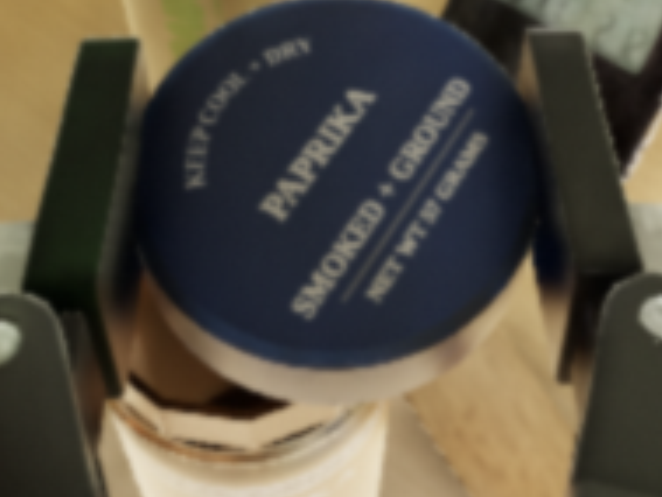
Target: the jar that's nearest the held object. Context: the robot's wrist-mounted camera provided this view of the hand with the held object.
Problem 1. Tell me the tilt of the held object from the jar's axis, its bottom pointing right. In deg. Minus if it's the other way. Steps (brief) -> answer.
Bottom at (336, 208)
10 mm back along its center line: (335, 173)
If it were straight, that would be at (336, 167)
The difference has a component of 1.0 px left
At about 8.25 px/mm, that's 1.0 / 8.25 = 0.1 mm
Its upper end leans asin(0.1 / 10) = 1° that way, so its bottom points right
=> 1
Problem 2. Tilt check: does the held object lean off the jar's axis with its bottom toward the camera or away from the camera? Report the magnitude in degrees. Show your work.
If it were straight, the held object would be seen about 29° from end-on
It's seen about 25° from end-on
Its upper end leans 29 - 25 = 4° toward the camera, so its bottom points away from the camera
=> away, 4°
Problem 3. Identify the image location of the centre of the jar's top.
(240, 260)
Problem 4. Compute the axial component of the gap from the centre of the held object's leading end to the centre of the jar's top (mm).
13.2 mm
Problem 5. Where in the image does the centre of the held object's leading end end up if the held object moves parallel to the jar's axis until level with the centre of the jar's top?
(337, 256)
